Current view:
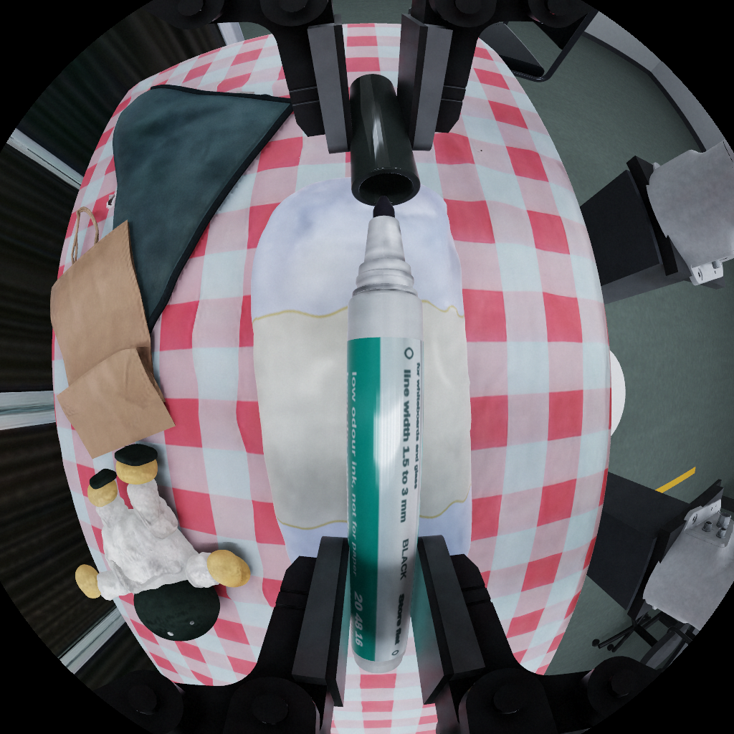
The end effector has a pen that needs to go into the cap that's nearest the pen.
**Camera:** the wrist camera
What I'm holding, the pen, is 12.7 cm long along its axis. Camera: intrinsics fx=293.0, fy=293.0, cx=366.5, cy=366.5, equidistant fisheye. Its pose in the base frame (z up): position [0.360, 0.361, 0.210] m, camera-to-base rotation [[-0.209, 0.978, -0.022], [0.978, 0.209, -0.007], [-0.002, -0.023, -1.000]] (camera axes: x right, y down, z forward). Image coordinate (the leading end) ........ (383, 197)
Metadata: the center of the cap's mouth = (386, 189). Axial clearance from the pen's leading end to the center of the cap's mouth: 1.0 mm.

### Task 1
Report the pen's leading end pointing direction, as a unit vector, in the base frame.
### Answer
[-0.98, -0.21, -0.02]
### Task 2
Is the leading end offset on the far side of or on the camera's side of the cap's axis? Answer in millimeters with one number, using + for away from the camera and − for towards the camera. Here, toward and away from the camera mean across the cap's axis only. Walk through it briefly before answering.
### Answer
Leading end at (383, 197), cap at (386, 189)
Gap along the axis ≈ 1.0 mm
Pushed straight in, it lands at (383, 194)
Its miss has a component of 4.1 px away from the camera
Scale that way ≈ 2.29 px/mm
Offset = 4.1 / 2.29 = 1.8 mm
Answer: 1.8
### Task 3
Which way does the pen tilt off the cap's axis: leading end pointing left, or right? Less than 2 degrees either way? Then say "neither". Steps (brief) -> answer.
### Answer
Leading end at (383, 197)
50 mm back along its center line: (385, 412)
If it were straight, that would be at (402, 411)
The difference has a component of 17.5 px left
At about 4.8 px/mm, that's 17.5 / 4.8 = 3.6 mm
Its tail end leans asin(3.6 / 50) = 4° that way, so its leading end points right
Answer: right
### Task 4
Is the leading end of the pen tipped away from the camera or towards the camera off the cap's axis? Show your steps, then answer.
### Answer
If it were straight, the pen would be seen about 56° from end-on
It's seen about 54° from end-on
Its tail end leans 56 - 54 = 2° towards the camera, so its leading end points away from the camera
Answer: away
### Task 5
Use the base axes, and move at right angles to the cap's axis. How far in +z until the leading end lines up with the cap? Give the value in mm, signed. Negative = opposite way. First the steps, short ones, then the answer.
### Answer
Move right ≈ 0.9 mm, along [-0.28, 0.95, 0.12]
Move away from the camera ≈ -1.8 mm, along [-0.03, 0.11, -0.99]
z: 0.9 × 0.12 + -1.8 × -0.99 = 1.9 mm
Answer: 1.9
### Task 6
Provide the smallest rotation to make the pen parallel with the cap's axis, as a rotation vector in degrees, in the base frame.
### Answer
[0, 1, 4]
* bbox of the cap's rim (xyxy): [359, 173, 413, 203]
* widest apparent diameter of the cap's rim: 54 px
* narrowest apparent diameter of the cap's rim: 30 px
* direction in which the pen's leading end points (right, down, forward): [0.00, -1.00, 0.04]
